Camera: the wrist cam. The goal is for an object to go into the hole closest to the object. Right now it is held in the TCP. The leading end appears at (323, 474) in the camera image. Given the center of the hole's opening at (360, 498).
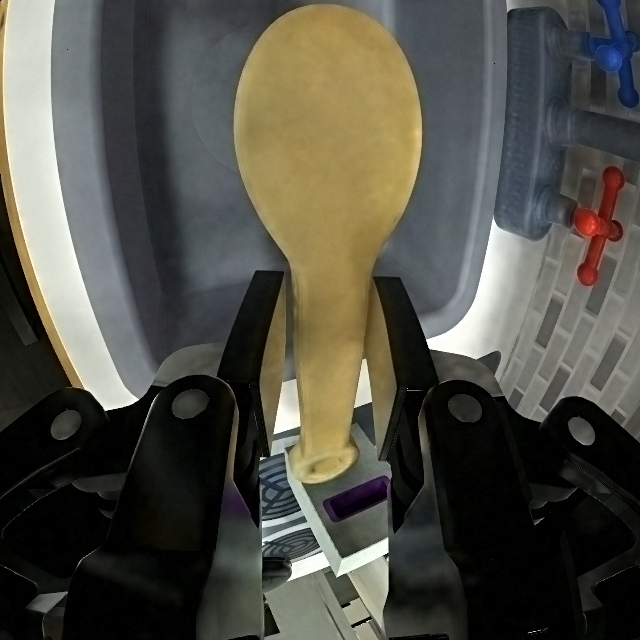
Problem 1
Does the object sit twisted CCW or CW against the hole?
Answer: It sits twisted 7° CW.

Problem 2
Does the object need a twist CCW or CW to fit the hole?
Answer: It needs a 7° twist CCW.

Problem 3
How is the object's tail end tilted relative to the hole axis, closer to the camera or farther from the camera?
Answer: closer

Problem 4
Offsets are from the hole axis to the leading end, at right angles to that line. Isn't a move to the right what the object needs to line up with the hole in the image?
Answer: Yes

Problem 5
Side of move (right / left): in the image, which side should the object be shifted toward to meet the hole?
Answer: Right

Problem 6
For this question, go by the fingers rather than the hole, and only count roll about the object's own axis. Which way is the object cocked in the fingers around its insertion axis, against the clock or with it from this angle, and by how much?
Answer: Against the clock, 18°

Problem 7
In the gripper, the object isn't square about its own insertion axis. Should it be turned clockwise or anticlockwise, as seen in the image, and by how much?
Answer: clockwise, 18°
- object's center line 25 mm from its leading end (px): (324, 444)
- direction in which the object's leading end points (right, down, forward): [-0.01, 0.83, 0.56]
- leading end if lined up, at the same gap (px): (366, 476)
